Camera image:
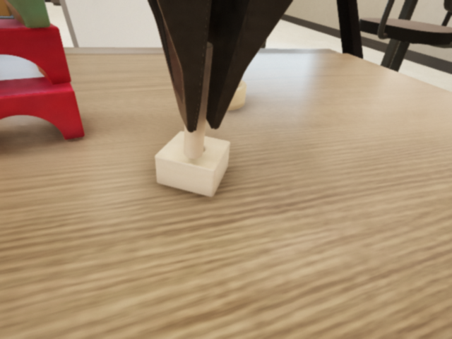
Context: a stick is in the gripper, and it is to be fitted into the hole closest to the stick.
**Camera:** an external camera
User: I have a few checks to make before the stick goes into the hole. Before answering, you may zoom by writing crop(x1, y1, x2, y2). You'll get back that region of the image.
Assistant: crop(140, 110, 240, 210)
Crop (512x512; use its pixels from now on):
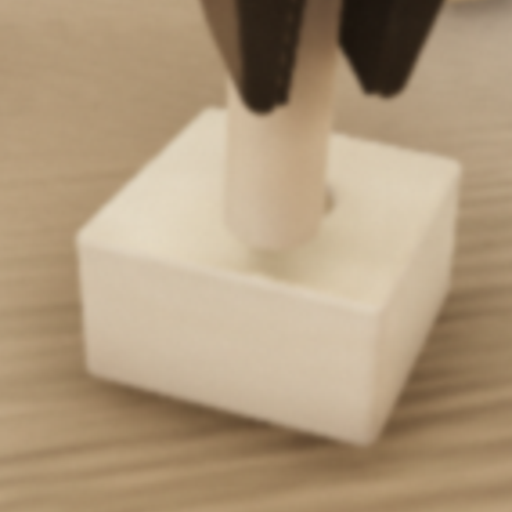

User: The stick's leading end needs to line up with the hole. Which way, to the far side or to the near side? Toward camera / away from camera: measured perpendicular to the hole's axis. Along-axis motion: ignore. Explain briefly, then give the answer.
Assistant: Leading end at (272, 222), hole at (287, 194)
Gap along the axis ≈ 3.2 mm
Pushed straight in, it lands at (272, 252)
Its miss has a component of 58.0 px to the near side
Scale that way ≈ 5.59 px/mm
Offset = 58.0 / 5.59 = 10.4 mm
Answer: Far side

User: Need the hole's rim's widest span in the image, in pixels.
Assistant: 96

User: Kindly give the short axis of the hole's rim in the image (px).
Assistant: 50

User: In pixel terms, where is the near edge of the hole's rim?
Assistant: (287, 220)

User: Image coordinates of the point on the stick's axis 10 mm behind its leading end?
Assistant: (278, 129)

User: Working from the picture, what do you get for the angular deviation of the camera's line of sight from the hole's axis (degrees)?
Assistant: 59

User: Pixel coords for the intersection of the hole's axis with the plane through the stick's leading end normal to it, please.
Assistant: (288, 165)
